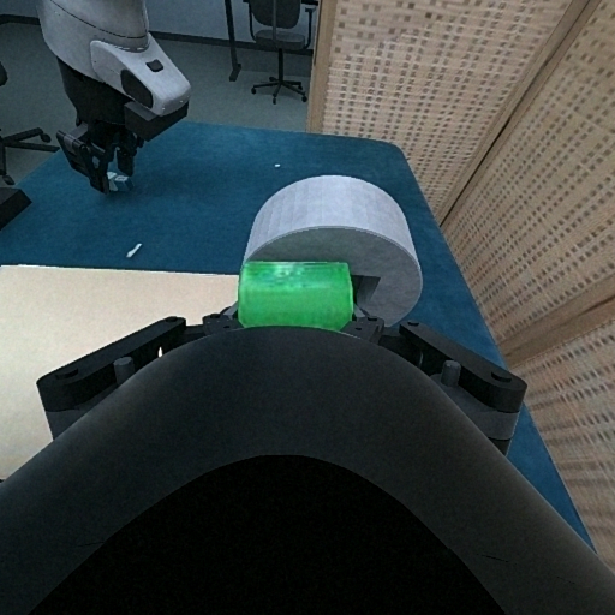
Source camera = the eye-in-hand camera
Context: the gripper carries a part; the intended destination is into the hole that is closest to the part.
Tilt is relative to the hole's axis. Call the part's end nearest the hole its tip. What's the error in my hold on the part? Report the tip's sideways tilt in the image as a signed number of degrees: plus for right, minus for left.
-4°

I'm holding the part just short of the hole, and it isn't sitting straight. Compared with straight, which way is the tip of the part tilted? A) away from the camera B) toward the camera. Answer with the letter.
A

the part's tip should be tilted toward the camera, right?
yes

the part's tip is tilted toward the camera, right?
no

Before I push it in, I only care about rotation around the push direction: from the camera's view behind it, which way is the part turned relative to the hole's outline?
Counterclockwise

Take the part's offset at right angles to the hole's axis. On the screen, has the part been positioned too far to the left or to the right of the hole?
It has been positioned too far to the left.

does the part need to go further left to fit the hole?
no

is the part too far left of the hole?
yes

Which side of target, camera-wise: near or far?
Near.

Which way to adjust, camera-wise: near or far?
Far.

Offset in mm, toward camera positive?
15.5 mm
